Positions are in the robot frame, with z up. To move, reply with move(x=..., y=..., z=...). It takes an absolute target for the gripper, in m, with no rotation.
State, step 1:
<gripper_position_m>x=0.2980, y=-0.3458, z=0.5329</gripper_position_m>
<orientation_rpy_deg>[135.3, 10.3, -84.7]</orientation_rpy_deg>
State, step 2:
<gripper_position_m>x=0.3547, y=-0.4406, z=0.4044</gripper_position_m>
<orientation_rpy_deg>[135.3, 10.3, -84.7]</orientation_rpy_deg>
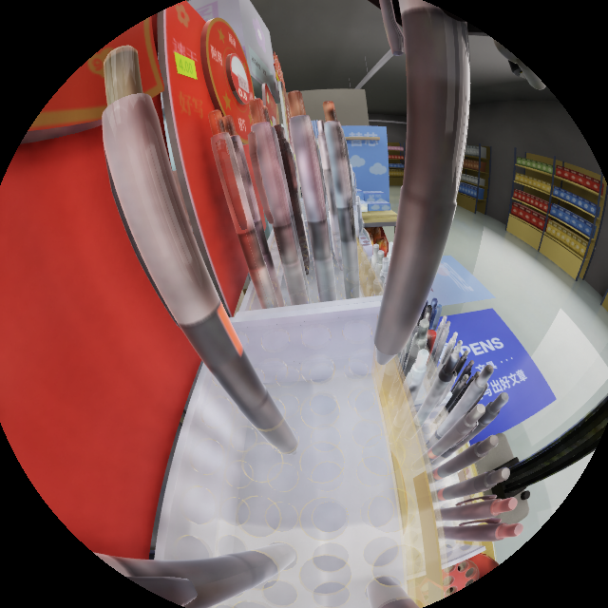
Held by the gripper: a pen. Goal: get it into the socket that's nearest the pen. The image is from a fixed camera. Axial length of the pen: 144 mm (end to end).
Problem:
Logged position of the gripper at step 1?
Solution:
x=0.2980, y=-0.3458, z=0.5329
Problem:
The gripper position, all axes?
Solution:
x=0.3547, y=-0.4406, z=0.4044
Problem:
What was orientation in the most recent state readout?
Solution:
[135.3, 10.3, -84.7]
